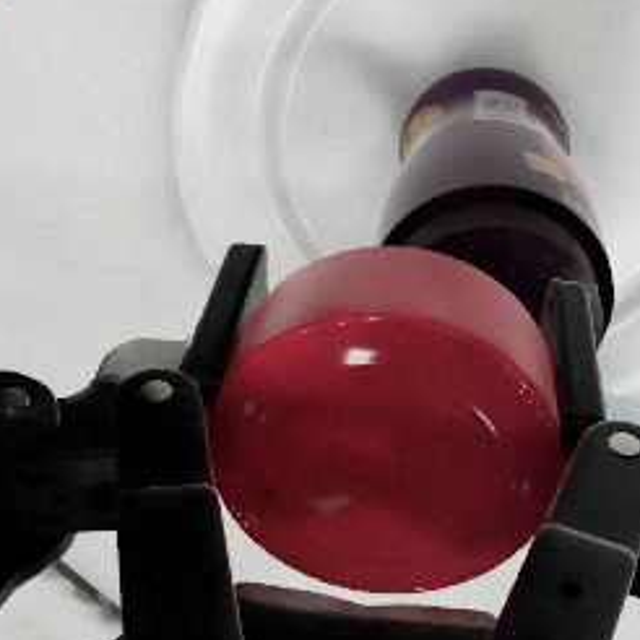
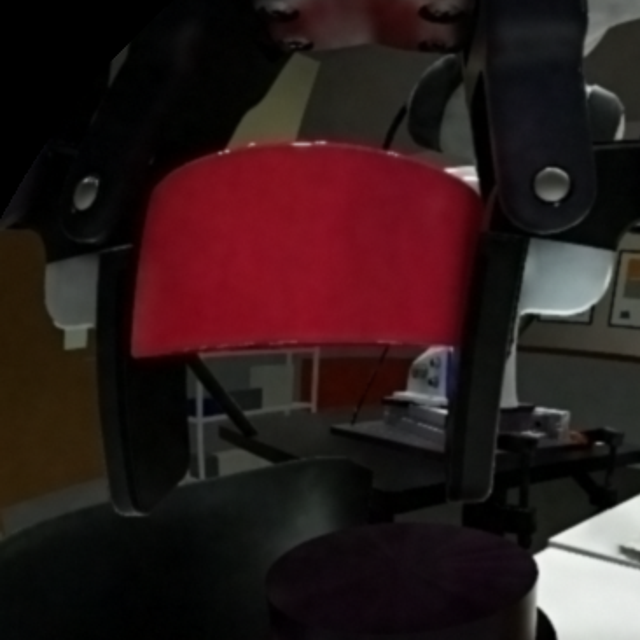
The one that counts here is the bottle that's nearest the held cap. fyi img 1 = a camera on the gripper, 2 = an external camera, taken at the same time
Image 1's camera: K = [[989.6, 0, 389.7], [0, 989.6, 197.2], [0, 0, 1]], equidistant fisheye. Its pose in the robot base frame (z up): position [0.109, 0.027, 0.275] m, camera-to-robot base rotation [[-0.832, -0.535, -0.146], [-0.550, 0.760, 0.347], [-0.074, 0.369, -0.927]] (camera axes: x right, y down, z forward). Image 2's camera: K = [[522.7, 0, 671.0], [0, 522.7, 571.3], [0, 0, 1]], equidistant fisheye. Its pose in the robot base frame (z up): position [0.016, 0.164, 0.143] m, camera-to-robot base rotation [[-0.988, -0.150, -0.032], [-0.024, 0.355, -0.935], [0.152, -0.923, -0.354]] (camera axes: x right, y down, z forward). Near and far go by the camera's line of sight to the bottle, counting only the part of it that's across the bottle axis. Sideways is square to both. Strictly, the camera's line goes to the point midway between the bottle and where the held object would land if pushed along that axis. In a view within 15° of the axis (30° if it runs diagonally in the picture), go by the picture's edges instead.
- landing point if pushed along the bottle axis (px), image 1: (405, 296)
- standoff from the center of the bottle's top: 31.6 mm
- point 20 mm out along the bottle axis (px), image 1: (493, 386)
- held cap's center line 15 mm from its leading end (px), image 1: (385, 445)
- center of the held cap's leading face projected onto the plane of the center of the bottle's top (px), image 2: (300, 556)
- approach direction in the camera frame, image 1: [0.07, -0.37, 0.93]
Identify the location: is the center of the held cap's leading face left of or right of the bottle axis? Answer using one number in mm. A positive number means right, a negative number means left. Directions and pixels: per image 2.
-15.9
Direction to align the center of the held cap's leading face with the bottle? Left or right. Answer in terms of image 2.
right
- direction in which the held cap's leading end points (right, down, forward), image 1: [0.07, -0.37, 0.92]
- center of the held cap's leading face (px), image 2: (297, 345)
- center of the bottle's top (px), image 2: (400, 564)
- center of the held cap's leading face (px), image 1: (393, 388)
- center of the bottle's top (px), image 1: (491, 329)
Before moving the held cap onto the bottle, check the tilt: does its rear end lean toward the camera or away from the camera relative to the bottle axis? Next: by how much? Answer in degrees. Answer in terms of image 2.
0°
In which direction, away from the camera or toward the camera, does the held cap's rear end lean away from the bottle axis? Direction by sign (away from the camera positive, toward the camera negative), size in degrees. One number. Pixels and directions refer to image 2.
0
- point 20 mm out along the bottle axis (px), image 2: (401, 428)
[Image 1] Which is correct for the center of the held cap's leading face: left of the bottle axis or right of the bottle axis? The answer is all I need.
left
